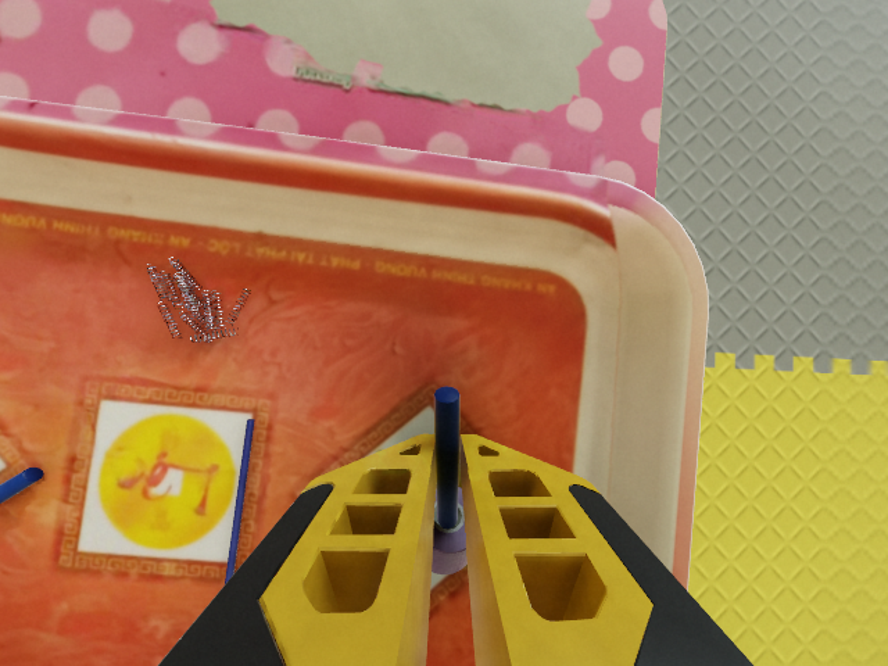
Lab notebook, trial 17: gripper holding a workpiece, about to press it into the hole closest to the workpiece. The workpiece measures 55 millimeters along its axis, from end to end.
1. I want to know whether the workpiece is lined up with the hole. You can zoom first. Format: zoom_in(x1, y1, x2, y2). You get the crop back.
zoom_in(390, 460, 530, 600)
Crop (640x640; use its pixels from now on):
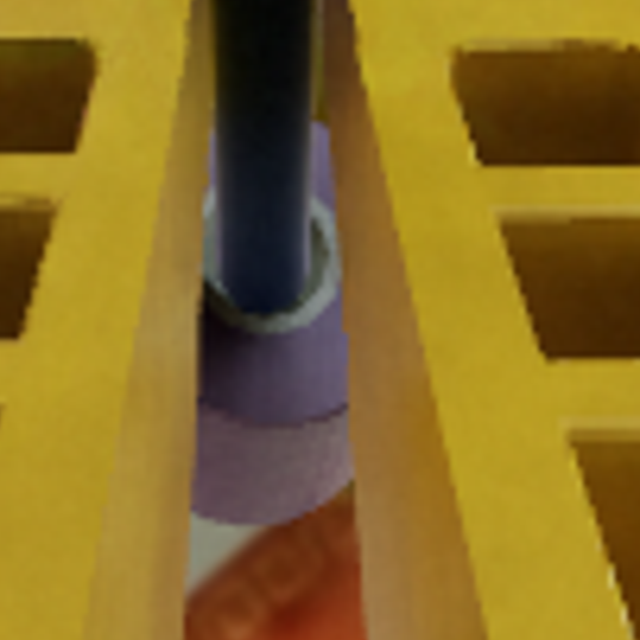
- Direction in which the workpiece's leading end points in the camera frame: [0.01, 0.88, 0.48]
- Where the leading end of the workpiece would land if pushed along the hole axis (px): (260, 281)
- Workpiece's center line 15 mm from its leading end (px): (262, 141)
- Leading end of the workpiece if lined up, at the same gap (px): (266, 236)
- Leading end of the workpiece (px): (263, 269)
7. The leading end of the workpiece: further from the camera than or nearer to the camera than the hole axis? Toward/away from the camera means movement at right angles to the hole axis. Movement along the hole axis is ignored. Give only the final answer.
Nearer
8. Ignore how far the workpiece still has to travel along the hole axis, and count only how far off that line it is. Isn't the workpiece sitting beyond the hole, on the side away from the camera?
No
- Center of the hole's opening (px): (263, 248)
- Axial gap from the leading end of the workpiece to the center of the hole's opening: 1.6 mm
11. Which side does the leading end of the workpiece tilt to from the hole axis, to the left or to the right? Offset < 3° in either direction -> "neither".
Right
